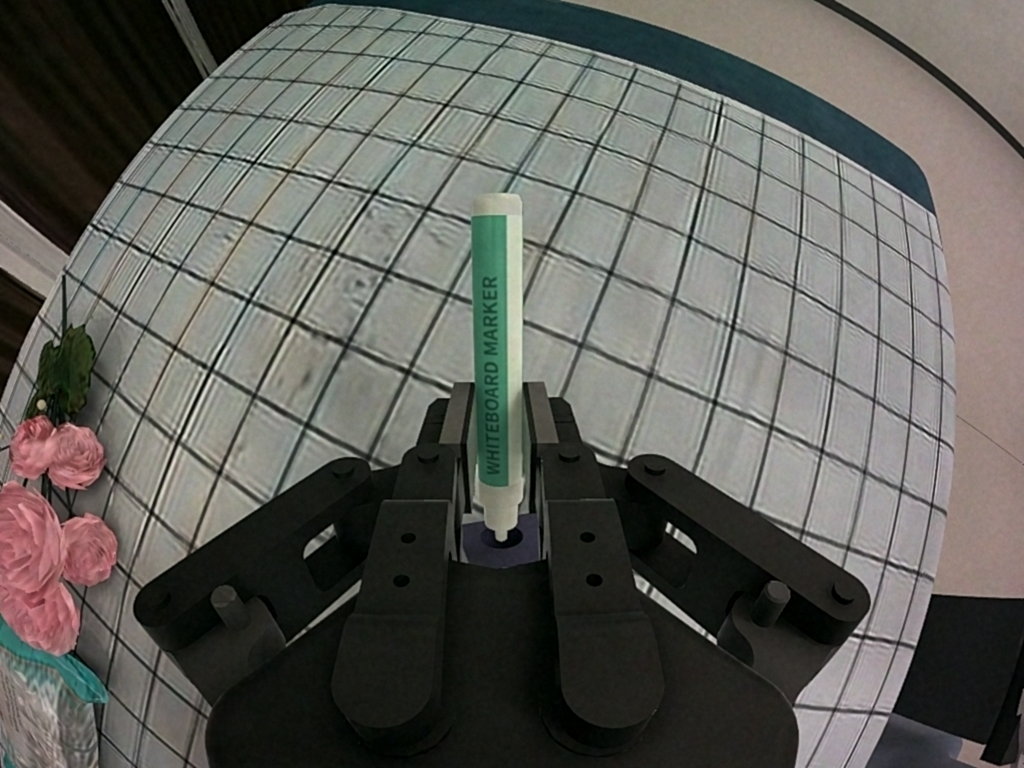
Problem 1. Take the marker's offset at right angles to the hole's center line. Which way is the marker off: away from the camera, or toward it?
toward

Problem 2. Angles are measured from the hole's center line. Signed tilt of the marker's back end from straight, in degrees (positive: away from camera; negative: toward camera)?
-3°

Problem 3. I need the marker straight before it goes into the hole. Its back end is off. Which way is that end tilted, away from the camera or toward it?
Toward the camera.

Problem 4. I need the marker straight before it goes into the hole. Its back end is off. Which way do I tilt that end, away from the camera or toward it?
Away from the camera.
